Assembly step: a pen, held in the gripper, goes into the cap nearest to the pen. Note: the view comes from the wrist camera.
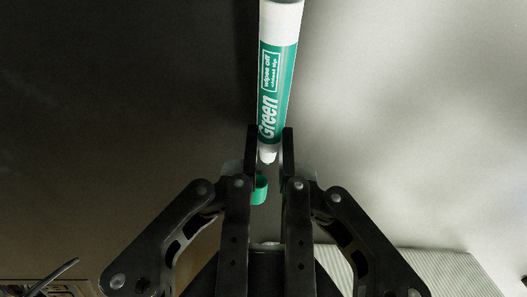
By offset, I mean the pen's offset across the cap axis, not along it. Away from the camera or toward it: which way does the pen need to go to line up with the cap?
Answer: away
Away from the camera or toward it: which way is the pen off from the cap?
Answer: toward
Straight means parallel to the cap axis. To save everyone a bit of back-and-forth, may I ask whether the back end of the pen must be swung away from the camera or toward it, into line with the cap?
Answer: Away
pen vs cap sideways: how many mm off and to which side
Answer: 6 mm, right
